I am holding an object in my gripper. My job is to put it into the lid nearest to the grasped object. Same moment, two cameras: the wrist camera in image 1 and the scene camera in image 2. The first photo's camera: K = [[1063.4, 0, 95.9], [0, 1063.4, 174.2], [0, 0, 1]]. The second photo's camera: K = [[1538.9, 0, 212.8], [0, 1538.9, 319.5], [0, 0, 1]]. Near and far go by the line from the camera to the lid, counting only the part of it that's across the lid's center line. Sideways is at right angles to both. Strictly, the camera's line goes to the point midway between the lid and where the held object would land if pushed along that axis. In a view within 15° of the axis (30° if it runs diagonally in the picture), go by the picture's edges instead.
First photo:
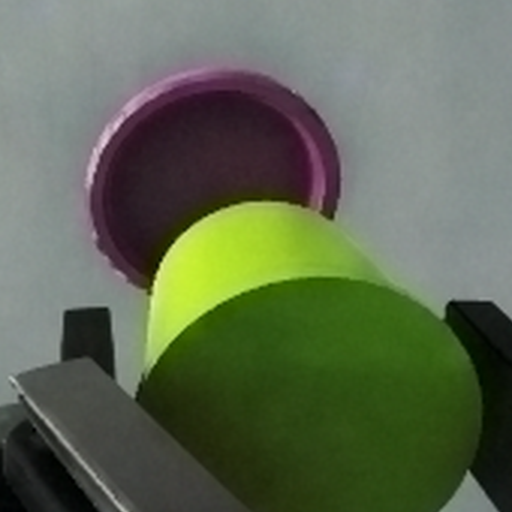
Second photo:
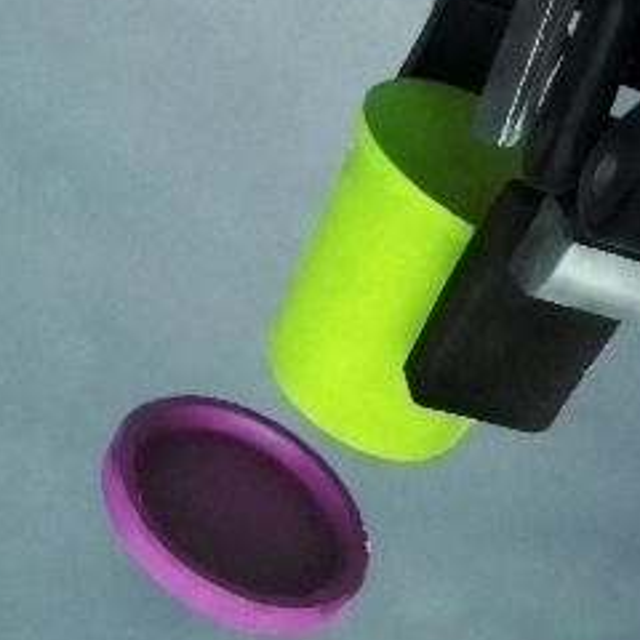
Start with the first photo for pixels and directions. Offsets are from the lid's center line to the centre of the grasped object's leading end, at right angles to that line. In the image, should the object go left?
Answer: Yes

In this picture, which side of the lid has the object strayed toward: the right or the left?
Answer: It has strayed toward the right.

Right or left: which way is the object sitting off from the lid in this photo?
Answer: right

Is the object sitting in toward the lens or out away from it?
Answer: out
